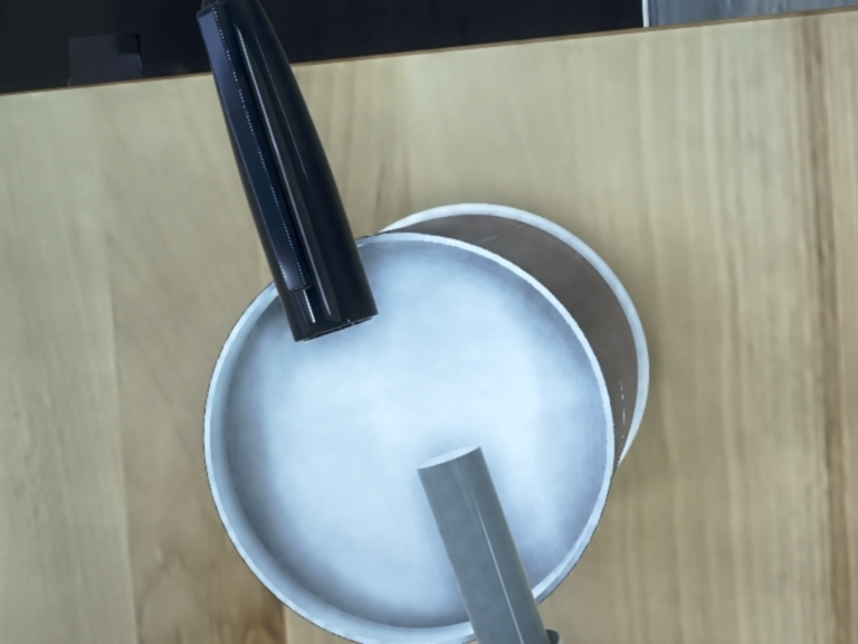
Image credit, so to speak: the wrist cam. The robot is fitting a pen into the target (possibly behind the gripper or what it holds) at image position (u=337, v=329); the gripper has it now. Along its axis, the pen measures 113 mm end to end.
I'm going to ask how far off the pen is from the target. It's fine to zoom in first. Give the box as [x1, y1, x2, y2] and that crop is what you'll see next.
[100, 114, 630, 644]
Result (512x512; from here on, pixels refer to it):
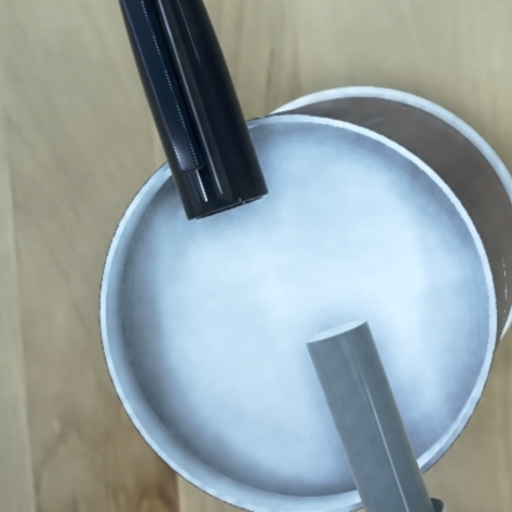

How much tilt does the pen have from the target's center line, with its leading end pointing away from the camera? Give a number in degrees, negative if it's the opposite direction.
+1

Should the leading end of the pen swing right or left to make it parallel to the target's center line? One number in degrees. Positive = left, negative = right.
-1

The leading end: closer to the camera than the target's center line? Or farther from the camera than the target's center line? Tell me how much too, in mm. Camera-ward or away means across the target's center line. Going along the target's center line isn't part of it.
Hard to tell from this view: probably between 13 mm closer and 0 mm. A closer look or another angle would help.

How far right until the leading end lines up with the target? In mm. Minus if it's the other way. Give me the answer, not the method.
-9

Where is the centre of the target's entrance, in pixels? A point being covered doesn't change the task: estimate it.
[229, 208]

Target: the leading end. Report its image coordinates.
[336, 330]

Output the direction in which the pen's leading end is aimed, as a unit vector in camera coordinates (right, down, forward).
[-0.33, -0.94, 0.03]

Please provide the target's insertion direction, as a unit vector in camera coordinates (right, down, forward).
[-0.32, -0.95, 0.01]

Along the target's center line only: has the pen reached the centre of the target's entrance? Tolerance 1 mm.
No

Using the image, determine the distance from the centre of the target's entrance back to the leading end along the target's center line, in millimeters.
21 mm

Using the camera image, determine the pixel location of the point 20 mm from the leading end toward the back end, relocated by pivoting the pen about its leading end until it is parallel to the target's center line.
[383, 470]

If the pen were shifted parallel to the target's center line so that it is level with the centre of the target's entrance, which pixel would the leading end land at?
[287, 186]
